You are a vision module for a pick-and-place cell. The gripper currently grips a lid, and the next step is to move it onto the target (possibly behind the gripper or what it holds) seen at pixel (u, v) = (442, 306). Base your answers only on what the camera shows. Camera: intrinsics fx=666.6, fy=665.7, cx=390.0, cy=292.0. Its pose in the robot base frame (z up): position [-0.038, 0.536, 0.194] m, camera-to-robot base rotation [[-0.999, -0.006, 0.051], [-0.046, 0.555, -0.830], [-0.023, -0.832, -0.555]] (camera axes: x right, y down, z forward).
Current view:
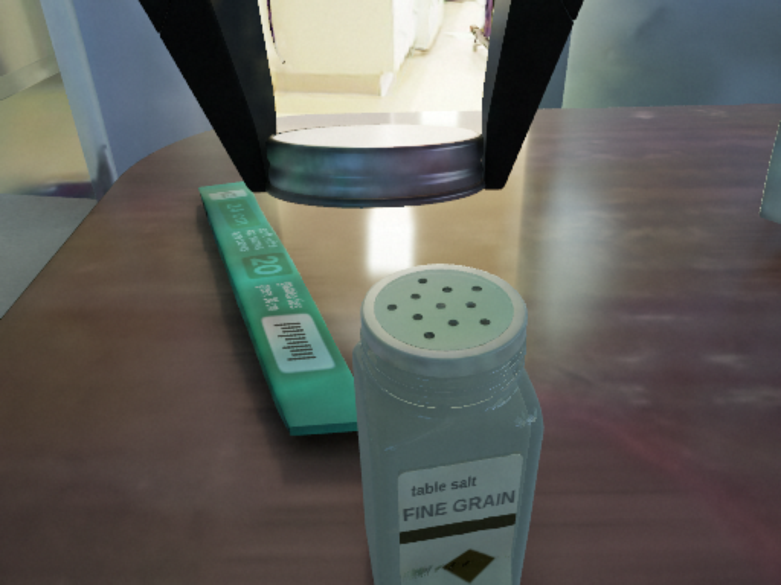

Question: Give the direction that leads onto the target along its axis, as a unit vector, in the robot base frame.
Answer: [0.00, 0.00, -1.00]
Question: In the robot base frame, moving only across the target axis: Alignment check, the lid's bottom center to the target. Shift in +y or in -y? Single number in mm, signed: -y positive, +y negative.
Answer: +3.1
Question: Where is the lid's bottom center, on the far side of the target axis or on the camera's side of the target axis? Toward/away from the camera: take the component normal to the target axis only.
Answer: camera's side
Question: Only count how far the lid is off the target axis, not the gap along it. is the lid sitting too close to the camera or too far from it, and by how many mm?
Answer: too close to the camera, 2.8 mm
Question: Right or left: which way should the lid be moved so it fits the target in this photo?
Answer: right
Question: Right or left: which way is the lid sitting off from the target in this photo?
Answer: left
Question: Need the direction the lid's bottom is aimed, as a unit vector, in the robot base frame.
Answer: [0.00, 0.25, -0.97]
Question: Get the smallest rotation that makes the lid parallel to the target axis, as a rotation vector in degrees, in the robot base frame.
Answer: [-15, 0, 0]
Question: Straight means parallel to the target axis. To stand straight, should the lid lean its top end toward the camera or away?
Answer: toward
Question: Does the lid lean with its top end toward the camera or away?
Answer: away
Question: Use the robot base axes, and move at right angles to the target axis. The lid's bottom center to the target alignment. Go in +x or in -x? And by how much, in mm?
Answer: 14.2 mm -x
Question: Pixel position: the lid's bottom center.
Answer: x=376, y=186
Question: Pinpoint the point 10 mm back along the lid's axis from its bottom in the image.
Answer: x=375, y=136
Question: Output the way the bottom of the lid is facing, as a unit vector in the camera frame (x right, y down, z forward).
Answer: [0.01, 0.94, 0.33]
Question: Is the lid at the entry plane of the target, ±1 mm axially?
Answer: no
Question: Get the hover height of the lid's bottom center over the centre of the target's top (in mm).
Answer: 31.9
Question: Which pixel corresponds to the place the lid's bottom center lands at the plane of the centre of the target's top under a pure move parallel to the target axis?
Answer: x=381, y=313
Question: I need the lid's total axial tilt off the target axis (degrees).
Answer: 14.5
